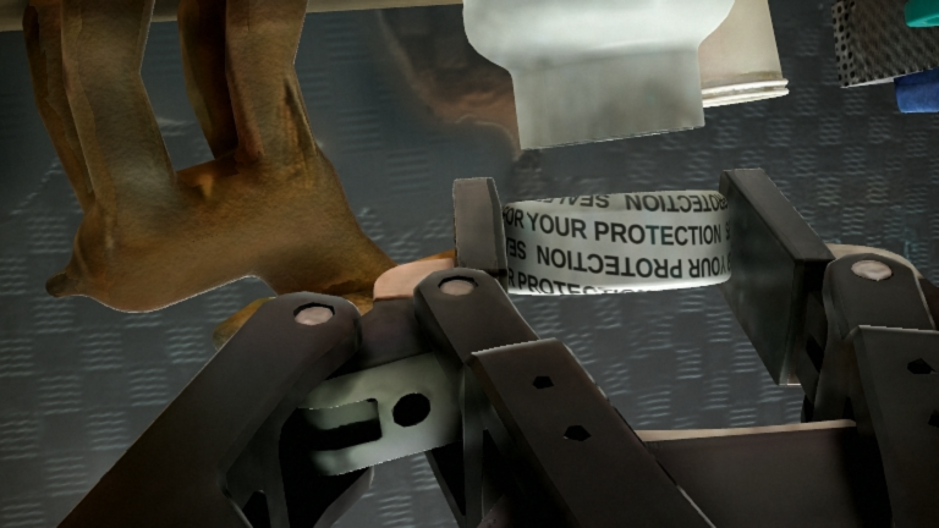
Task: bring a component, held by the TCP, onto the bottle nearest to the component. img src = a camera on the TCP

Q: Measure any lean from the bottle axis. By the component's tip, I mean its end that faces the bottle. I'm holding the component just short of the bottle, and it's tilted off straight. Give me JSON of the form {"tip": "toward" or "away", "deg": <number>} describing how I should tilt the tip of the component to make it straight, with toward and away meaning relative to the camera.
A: {"tip": "toward", "deg": 4}
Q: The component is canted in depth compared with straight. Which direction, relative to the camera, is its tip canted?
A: Away from the camera
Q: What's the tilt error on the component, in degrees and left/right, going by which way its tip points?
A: 3° right
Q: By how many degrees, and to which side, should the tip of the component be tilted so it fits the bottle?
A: 3° to the left
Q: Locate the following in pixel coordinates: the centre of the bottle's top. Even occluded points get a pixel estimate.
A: [611, 138]
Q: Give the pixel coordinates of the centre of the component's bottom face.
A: [609, 198]
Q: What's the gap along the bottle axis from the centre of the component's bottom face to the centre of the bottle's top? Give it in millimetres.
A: 10 mm
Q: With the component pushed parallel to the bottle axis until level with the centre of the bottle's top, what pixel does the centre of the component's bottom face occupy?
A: [602, 139]
